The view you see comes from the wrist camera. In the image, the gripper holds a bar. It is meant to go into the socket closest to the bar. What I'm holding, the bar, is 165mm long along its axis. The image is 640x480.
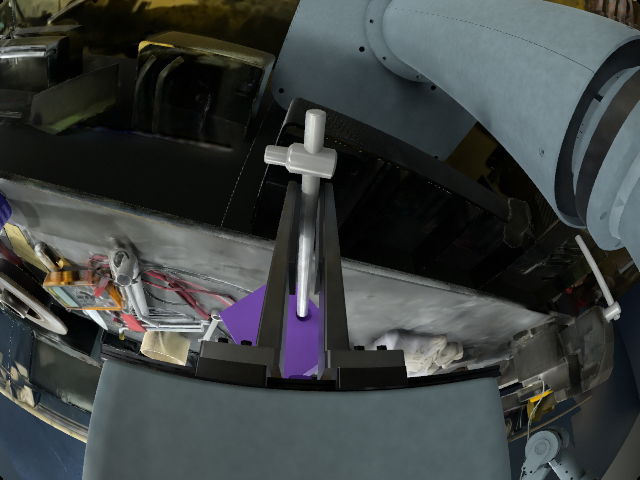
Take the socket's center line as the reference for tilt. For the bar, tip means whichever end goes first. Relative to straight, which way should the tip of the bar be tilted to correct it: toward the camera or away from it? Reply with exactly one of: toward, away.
away

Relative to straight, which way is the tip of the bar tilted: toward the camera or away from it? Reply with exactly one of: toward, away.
toward

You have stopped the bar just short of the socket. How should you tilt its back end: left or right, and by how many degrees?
Left, 8°

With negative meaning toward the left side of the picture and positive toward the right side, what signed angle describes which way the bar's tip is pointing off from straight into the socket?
-8°

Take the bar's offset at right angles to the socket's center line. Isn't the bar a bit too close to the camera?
Yes
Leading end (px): (302, 313)
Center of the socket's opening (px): (303, 313)
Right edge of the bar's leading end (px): (307, 312)
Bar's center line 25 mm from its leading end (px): (303, 296)
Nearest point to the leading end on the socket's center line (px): (302, 307)
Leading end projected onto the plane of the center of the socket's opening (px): (303, 319)
